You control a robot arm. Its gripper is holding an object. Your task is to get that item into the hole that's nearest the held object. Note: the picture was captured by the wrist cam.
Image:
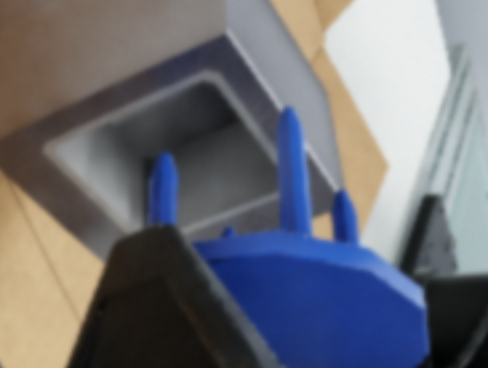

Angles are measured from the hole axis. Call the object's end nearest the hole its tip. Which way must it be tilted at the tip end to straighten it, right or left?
left
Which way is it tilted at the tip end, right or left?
right
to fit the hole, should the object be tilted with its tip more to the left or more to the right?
left
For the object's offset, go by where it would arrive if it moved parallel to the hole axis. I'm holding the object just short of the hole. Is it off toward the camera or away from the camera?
It's off toward the camera.
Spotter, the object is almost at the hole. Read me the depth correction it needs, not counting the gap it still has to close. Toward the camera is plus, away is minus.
-2.3 mm
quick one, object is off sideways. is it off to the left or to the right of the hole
to the right
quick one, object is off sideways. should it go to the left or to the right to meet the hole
to the left
